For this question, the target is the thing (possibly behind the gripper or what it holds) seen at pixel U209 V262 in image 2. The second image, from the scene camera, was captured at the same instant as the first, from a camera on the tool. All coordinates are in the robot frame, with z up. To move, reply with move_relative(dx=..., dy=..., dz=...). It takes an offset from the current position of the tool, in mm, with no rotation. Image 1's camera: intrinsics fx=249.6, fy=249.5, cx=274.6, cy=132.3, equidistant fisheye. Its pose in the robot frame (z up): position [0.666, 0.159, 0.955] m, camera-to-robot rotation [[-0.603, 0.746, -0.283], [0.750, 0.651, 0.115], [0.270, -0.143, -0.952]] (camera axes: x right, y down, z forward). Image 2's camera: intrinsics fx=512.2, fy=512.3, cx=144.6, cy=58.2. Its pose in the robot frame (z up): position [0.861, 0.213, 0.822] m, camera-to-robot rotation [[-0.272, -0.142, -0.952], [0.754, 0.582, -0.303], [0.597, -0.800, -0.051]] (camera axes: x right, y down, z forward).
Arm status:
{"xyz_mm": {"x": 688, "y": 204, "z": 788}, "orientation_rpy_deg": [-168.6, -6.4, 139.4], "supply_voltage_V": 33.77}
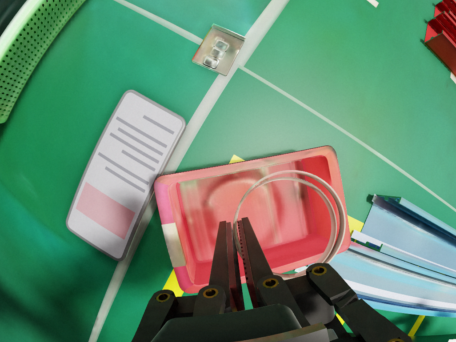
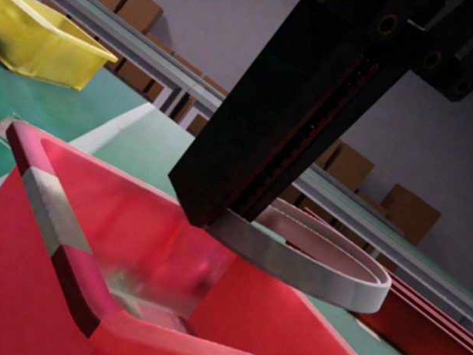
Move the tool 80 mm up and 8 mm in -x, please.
move_relative(dx=-8, dy=0, dz=80)
